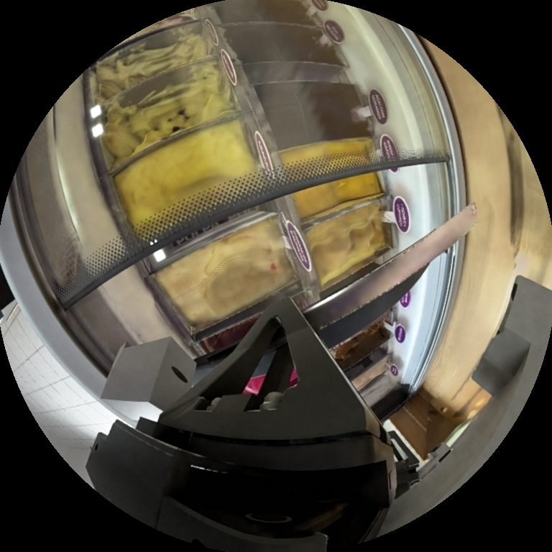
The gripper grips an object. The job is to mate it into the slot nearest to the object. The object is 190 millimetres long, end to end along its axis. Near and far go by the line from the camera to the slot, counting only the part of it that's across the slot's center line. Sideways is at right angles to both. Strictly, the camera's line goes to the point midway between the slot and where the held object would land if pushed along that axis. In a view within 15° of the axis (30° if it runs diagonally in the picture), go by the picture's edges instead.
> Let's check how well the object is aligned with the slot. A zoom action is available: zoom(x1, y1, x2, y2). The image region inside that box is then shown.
zoom(120, 230, 310, 420)
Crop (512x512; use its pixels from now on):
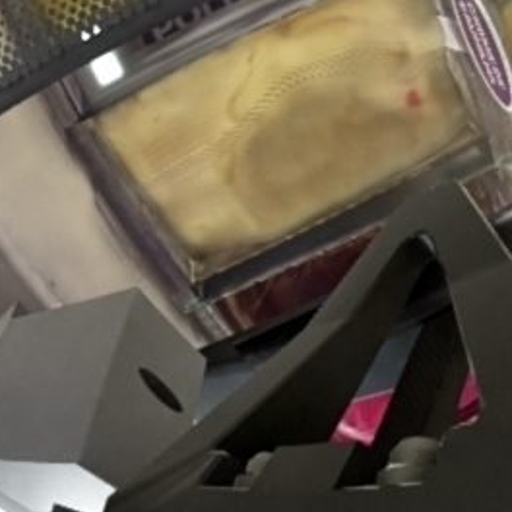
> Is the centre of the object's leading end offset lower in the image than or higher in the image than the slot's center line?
higher
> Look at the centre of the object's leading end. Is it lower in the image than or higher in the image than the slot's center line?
higher
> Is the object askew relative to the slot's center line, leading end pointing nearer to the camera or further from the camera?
further
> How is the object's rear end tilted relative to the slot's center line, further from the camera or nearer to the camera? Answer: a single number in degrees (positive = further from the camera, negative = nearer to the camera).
-11.7
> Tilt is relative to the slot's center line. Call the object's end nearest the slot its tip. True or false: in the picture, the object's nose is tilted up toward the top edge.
False
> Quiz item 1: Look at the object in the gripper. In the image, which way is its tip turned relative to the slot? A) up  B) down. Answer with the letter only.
B
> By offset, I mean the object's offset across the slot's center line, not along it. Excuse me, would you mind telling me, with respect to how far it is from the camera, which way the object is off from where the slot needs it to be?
Too far from the camera
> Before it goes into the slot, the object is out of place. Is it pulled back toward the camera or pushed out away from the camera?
Pushed out
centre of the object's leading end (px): (257, 363)
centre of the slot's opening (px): (161, 391)
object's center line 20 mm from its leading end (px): (322, 336)
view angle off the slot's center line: 50.3°
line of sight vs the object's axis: 49.8°
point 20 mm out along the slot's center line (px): (224, 381)
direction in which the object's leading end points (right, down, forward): [-0.84, 0.49, 0.21]
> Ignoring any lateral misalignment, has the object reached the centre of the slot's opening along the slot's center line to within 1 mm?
no
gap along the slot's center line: 29.1 mm
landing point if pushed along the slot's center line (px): (164, 380)
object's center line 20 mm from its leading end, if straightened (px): (334, 345)
